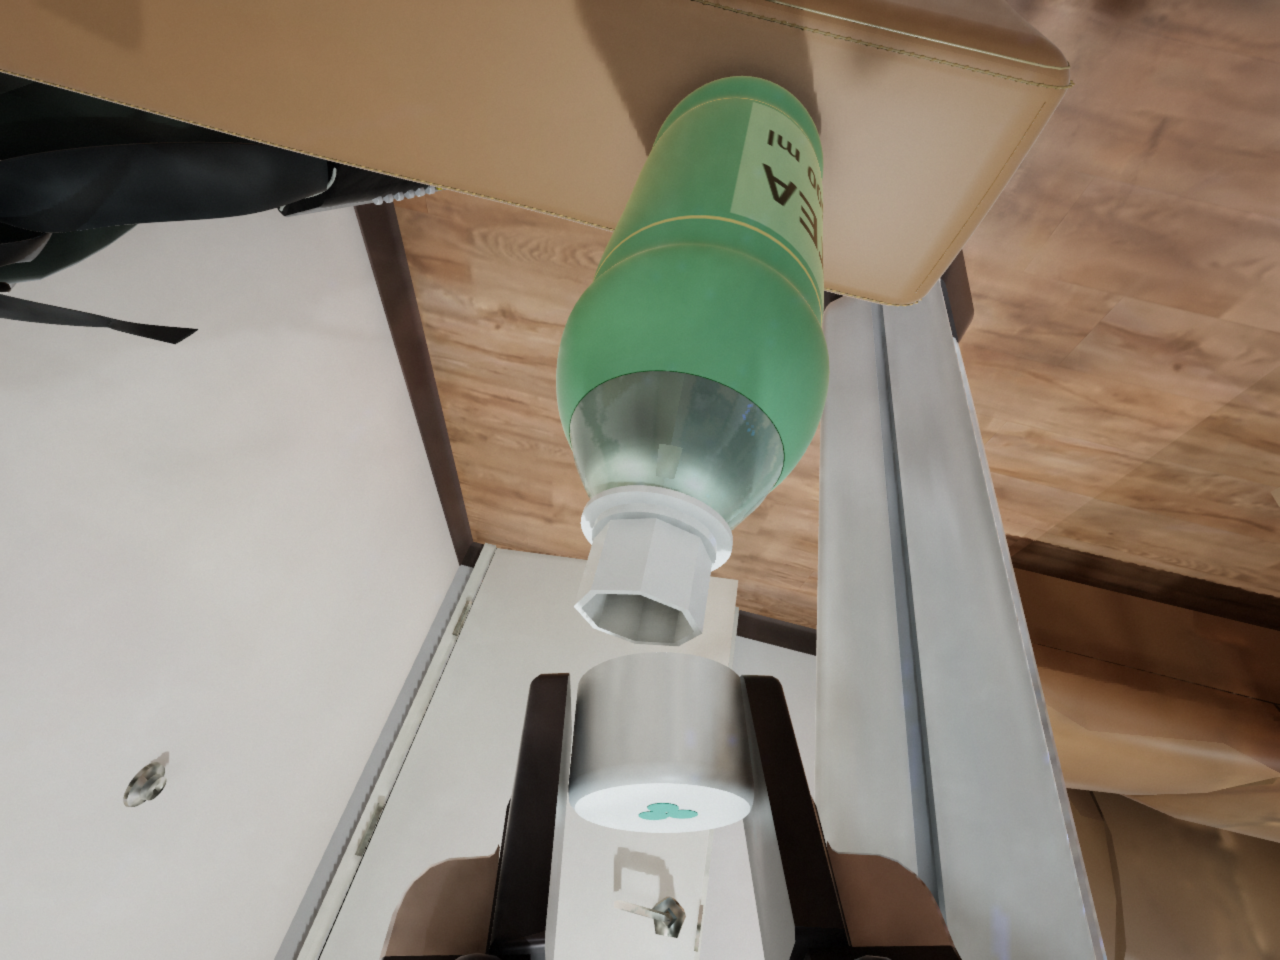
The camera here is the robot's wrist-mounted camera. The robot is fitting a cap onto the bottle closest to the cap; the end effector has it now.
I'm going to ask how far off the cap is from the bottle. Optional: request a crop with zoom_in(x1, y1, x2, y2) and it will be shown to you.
zoom_in(530, 530, 860, 860)
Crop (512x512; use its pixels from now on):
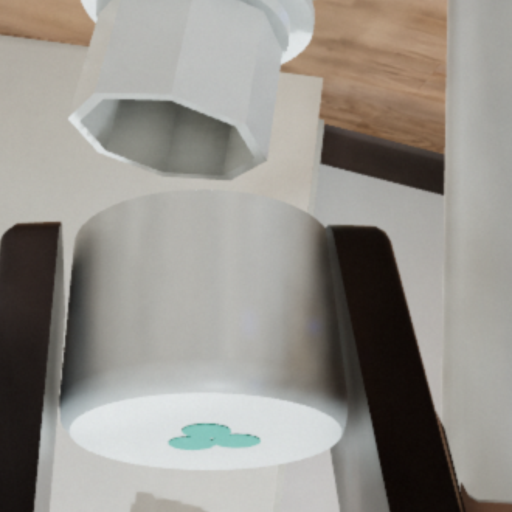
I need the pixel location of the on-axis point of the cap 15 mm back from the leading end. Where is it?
(204, 392)
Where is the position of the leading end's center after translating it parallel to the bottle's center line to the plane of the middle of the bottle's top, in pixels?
(218, 164)
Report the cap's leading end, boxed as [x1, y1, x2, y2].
[74, 189, 331, 301]
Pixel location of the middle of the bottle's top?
(166, 140)
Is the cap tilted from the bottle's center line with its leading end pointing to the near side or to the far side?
far side
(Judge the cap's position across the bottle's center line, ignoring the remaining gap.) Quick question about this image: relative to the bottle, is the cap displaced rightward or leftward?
It's displaced rightward.
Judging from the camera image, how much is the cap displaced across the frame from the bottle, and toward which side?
6.8 mm toward the right
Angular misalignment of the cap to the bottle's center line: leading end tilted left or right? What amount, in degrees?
left, 11°
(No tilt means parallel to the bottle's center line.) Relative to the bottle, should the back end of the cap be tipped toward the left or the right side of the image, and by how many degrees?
Toward the left side, 11 degrees
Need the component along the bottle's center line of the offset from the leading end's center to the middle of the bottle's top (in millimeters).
10.8 mm
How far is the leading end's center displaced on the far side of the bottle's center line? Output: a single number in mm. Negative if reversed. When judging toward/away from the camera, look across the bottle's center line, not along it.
3.7
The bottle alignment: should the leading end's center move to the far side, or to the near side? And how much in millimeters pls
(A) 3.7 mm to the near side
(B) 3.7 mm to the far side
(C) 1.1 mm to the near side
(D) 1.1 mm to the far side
A
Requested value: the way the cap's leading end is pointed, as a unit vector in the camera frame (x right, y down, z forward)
[0.01, -0.71, 0.71]
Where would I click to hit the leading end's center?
(202, 251)
